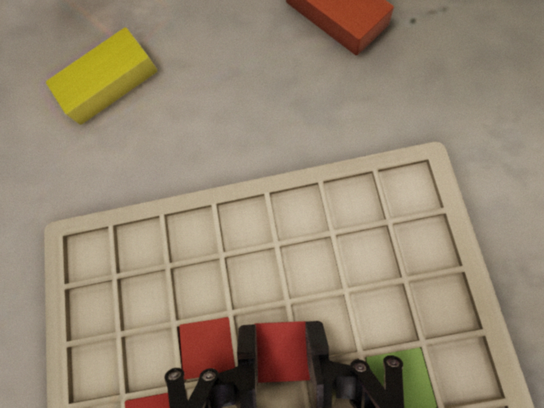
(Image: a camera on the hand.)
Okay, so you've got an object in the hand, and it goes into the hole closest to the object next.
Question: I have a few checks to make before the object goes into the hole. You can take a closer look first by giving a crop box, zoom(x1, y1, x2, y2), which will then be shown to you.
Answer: zoom(210, 238, 380, 408)
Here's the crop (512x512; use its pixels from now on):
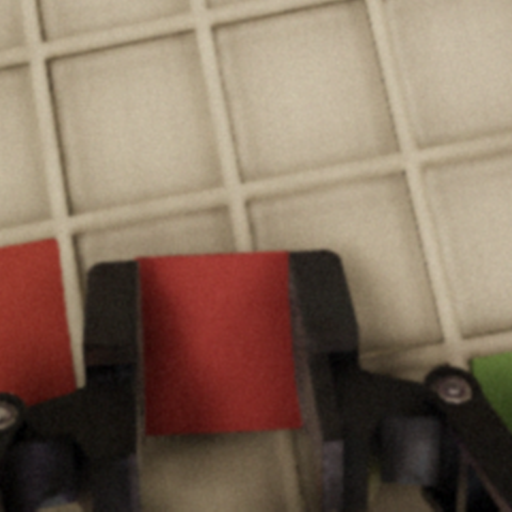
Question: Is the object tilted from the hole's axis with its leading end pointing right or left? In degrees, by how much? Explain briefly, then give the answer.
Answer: Leading end at [216, 338]
10 mm back along its center line: [218, 347]
If it were straight, that would be at [210, 348]
The difference has a component of 8.1 px right
At about 6.71 px/mm, that's 8.1 / 6.71 = 1.2 mm
Its back end leans asin(1.2 / 10) = 7° that way, so its leading end points left
Final answer: 7° left
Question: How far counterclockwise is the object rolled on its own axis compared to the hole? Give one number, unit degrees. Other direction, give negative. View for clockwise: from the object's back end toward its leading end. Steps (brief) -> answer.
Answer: Across its leading end, its midline runs from [134, 342] to [297, 335]
Matched to the hole, that would run from [135, 355] to [296, 322]
So it's rolled about 8° clockwise
Final answer: -8
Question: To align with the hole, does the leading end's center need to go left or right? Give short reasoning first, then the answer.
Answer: Leading end at [216, 338], hole at [163, 303]
Gap along the axis ≈ 2.4 mm
Pushed straight in, it lands at [217, 336]
Its miss has a component of 53.6 px right
Scale that way ≈ 6.2 px/mm
Offset = 53.6 / 6.2 = 8.6 mm
Final answer: Left
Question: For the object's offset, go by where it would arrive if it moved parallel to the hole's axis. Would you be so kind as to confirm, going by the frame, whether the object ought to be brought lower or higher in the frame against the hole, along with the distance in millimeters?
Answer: Higher, 4.9 mm
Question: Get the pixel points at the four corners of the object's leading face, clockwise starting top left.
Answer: [132, 256], [292, 249], [303, 423], [136, 431]
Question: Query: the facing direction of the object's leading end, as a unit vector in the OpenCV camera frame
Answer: [-0.01, 0.26, 0.97]
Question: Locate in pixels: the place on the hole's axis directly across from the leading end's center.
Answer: [162, 305]
